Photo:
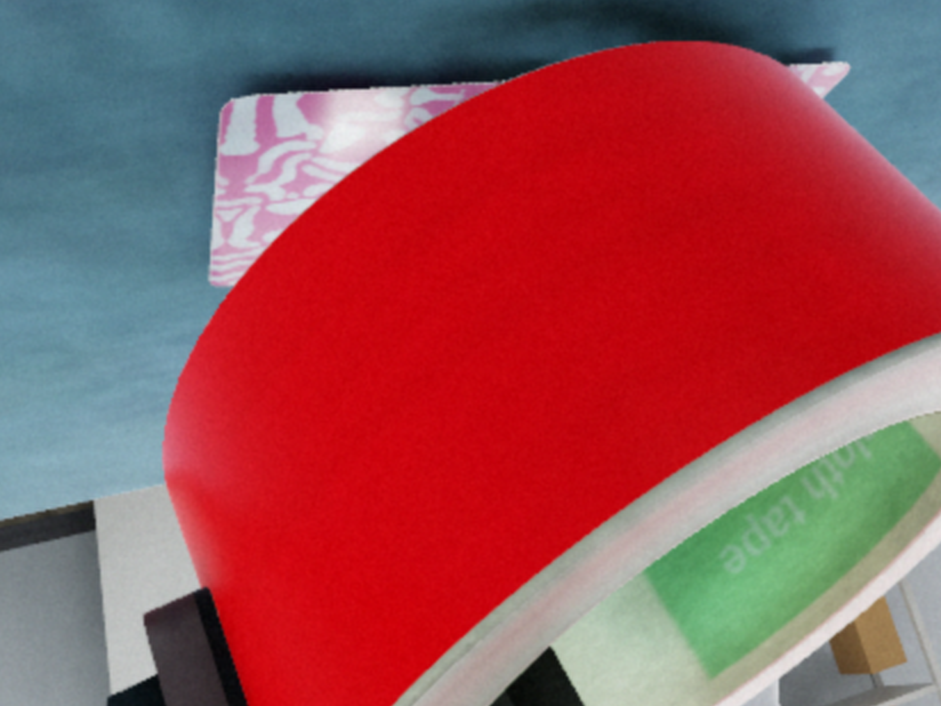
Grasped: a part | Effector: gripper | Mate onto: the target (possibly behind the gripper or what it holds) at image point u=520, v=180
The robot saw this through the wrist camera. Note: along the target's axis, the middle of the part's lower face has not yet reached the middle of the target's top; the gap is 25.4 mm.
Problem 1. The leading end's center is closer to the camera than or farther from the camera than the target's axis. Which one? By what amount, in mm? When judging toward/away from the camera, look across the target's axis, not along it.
Closer, 3 mm
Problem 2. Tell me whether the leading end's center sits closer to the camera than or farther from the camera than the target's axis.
Closer
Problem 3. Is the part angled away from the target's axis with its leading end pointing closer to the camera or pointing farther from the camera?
Farther
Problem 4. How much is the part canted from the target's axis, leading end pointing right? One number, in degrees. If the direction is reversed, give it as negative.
-16
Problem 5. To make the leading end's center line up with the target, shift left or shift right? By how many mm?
Right, 3 mm
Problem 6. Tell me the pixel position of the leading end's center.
(539, 340)
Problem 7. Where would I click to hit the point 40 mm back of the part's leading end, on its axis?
(702, 590)
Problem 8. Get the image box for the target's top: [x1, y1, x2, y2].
[210, 62, 857, 288]
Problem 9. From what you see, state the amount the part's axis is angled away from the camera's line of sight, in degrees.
61°
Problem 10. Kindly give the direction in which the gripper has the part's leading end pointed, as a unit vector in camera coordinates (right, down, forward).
[-0.50, -0.65, 0.56]
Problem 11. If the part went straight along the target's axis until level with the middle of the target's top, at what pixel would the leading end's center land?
(497, 178)
